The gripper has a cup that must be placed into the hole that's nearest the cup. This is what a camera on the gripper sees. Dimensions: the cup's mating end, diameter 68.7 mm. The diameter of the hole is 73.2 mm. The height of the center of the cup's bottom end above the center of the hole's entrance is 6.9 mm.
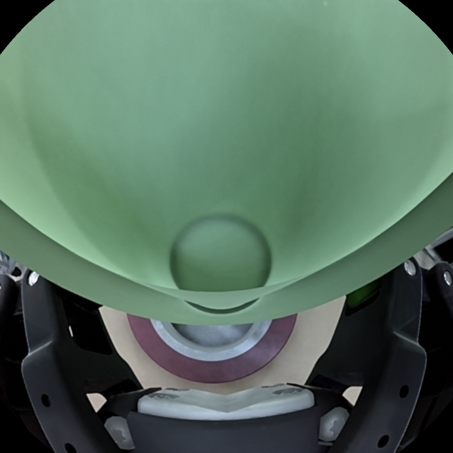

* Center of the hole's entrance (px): (210, 295)
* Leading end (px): (220, 261)
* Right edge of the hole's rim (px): (267, 295)
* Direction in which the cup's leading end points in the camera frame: [-0.02, 0.49, 0.87]
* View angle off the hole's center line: 6°
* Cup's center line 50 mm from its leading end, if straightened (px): (220, 228)
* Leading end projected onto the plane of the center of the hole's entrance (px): (220, 264)

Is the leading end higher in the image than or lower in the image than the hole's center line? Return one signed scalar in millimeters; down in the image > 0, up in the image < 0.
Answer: -21

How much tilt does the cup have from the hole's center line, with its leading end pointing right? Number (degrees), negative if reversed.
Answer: 1

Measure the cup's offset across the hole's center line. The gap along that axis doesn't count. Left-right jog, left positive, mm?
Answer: 7 mm

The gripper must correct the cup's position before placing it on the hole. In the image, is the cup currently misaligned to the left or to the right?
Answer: To the right

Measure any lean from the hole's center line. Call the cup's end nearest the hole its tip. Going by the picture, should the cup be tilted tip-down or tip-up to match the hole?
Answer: tip-up
